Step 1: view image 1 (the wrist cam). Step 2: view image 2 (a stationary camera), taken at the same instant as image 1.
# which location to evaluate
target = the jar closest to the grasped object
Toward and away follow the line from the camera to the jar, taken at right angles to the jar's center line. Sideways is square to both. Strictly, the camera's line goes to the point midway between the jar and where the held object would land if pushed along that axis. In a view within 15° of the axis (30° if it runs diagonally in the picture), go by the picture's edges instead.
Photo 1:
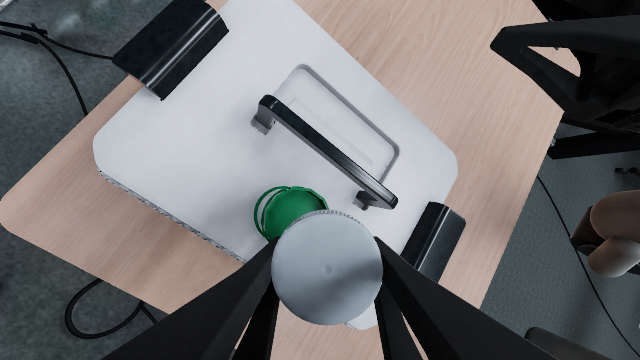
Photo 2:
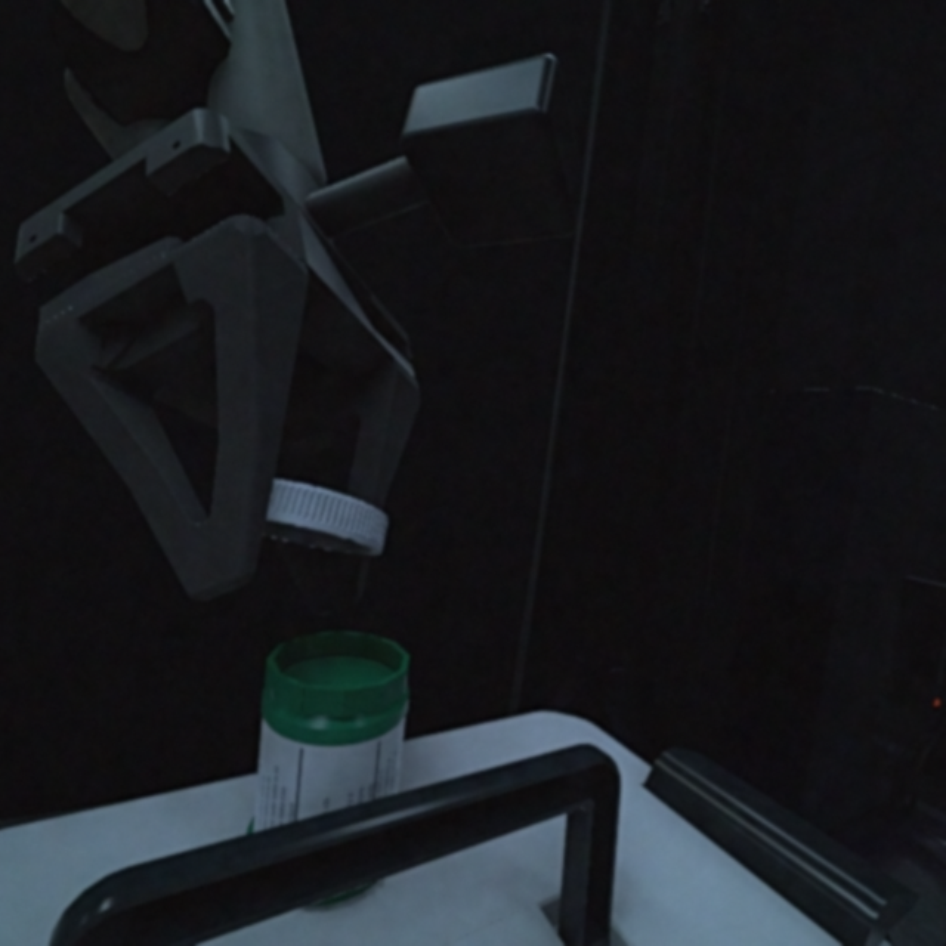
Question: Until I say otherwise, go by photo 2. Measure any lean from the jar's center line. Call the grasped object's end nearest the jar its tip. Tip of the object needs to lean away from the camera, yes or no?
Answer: Yes
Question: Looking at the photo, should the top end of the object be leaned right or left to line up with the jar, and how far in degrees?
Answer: Left, 10°
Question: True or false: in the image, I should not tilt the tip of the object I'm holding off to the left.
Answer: True
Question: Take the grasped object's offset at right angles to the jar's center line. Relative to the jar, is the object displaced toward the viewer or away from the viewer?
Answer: Away from the viewer
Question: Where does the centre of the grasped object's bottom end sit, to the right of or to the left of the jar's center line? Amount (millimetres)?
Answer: 12.2 mm left
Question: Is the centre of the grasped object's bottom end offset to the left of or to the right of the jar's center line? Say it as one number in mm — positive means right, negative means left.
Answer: -12.2
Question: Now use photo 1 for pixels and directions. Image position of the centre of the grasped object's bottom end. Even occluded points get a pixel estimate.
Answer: (326, 261)
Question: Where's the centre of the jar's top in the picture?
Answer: (299, 221)
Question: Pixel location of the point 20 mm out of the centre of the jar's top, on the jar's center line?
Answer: (310, 226)
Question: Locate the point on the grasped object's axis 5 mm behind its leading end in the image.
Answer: (326, 265)
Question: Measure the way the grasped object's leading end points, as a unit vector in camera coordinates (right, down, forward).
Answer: [0.04, -0.01, 1.00]
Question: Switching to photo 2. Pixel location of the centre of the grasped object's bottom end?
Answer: (302, 536)
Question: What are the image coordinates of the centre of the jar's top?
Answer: (340, 657)
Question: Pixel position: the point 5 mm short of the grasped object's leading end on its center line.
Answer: (307, 517)
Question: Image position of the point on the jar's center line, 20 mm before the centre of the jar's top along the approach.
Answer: (347, 580)
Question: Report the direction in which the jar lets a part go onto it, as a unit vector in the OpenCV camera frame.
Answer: [-0.11, 0.99, 0.07]
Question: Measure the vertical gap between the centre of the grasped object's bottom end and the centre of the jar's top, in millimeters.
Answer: 29.7
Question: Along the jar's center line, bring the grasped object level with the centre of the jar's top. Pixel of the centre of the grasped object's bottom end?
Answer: (292, 649)
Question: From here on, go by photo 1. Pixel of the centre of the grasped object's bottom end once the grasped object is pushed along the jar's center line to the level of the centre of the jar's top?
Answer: (306, 246)
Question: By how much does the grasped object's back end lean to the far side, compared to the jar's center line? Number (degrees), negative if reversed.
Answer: -16
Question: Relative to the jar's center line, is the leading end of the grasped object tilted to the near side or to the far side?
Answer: far side
